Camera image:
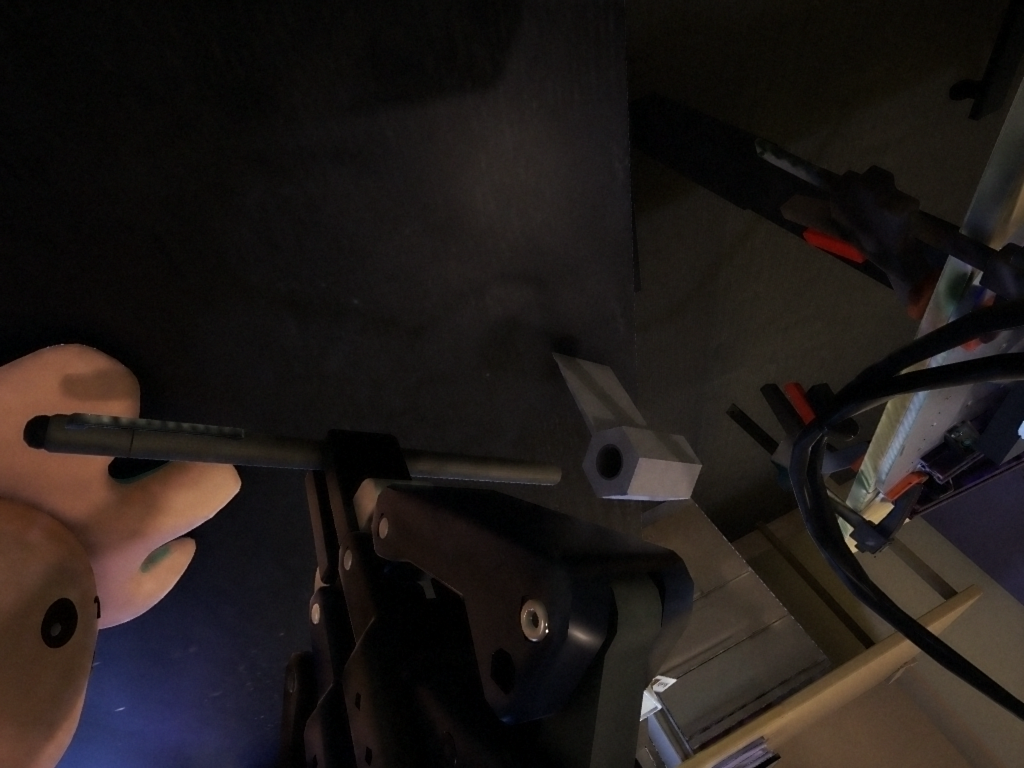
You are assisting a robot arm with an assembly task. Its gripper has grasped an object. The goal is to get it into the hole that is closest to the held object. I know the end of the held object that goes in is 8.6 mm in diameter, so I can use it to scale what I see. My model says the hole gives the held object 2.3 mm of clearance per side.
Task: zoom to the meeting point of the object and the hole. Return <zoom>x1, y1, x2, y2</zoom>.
<zoom>490, 380, 700, 590</zoom>
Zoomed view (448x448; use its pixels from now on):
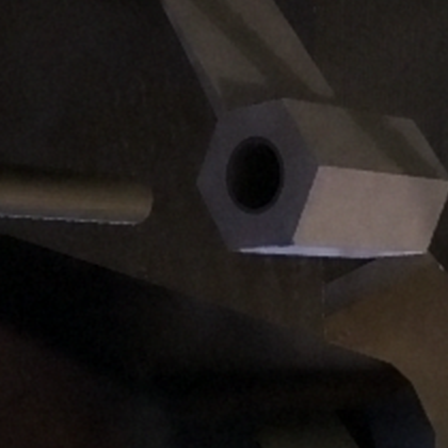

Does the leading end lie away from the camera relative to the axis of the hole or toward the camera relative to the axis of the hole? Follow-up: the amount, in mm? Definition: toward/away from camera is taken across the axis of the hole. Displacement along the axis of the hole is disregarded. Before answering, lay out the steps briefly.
Leading end at x=138, y=200, hole at x=254, y=175
Gap along the axis ≈ 31.2 mm
Pushed straight in, it lands at x=256, y=209
Its miss has a component of 4.7 px toward the camera
Scale that way ≈ 3.87 px/mm
Offset = 4.7 / 3.87 = 1.2 mm
Answer: Toward, 1.2 mm

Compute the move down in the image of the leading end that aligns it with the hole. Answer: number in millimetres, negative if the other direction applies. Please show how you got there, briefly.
Leading end at x=138, y=200, hole at x=254, y=175
Gap along the axis ≈ 31.2 mm
Pushed straight in, it lands at x=256, y=209
Its miss has a component of 34.4 px down in the image
Scale that way ≈ 5.17 px/mm
Offset = 34.4 / 5.17 = 6.7 mm
Answer: -6.7

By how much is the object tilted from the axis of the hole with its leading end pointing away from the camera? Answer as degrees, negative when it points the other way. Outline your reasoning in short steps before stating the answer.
Leading end at x=138, y=200
20 mm back along its center line: x=50, y=193
If it were straight, that would be at x=51, y=193
The difference has a component of 0.3 px away from the camera
At about 3.67 px/mm, that's 0.3 / 3.67 = 0.1 mm
Its rear end leans asin(0.1 / 20) = 0° that way
Answer: 0
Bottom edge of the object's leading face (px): x=136, y=224
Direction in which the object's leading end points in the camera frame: [0.79, 0.16, 0.60]
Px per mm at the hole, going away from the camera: 3.8
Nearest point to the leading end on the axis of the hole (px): x=137, y=162
